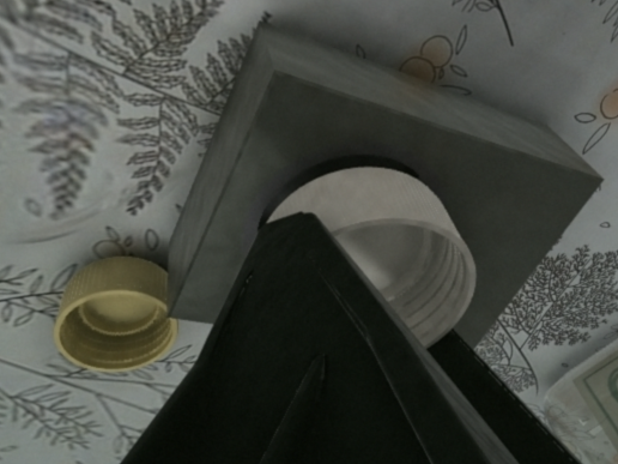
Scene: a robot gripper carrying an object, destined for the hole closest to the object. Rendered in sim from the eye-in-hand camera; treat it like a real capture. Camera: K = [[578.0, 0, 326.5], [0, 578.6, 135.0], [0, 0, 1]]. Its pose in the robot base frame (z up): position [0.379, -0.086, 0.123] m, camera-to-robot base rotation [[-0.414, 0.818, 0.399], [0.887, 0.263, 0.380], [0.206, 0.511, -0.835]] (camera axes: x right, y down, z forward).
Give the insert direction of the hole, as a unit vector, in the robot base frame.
[0.00, 0.00, -1.00]
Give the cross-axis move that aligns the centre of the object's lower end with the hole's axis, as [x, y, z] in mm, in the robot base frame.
[3.7, 3.0, 0.0]
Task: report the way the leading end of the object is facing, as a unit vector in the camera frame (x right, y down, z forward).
[-0.18, -0.53, 0.83]
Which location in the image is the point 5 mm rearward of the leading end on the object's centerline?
(358, 258)
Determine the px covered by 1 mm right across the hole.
4.4
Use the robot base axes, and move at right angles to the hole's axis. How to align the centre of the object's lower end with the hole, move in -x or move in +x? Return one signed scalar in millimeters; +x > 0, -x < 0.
3.7
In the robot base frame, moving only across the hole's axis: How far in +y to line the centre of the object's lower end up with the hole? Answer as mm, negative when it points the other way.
3.0
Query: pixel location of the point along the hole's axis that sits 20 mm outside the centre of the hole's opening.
(371, 297)
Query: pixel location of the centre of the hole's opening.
(347, 231)
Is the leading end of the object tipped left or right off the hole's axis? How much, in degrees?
1.6° right
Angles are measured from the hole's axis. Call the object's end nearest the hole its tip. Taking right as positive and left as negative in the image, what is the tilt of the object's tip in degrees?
1.6°
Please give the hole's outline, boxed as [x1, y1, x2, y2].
[257, 154, 434, 297]
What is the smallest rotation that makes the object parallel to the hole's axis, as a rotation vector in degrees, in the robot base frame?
[-1, -2, 0]
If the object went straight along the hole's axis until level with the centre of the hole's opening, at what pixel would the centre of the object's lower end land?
(343, 215)
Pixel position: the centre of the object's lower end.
(352, 241)
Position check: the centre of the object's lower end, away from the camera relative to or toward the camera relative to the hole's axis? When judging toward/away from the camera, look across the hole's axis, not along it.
Toward
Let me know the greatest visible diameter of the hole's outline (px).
182
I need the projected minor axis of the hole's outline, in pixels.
135
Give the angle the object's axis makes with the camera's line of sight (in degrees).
44.7
